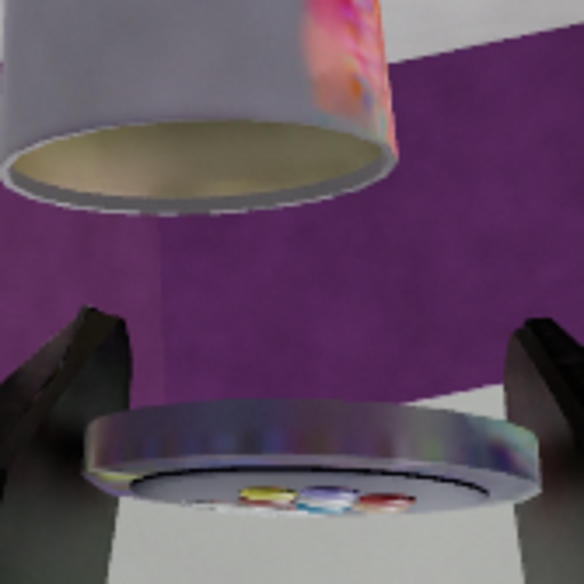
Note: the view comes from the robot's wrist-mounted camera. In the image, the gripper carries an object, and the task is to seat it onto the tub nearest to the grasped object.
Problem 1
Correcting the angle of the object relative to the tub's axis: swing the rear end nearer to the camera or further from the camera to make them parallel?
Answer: further
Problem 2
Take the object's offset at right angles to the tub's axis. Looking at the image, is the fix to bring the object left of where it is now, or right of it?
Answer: The fix is to bring it left.
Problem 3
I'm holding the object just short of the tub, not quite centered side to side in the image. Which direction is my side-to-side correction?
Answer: Leftward.
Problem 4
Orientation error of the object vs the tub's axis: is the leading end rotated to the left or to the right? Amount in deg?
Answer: right, 4°
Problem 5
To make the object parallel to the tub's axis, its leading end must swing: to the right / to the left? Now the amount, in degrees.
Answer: left, 4°
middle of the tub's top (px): (199, 173)
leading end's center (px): (308, 442)
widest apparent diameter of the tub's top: 252 px
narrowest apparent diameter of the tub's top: 60 px
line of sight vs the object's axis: 81°
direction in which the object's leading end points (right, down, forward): [0.03, -0.94, 0.33]
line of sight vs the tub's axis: 76°
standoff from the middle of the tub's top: 0.0299 m
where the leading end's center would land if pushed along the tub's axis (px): (294, 169)
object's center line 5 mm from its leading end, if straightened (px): (311, 490)
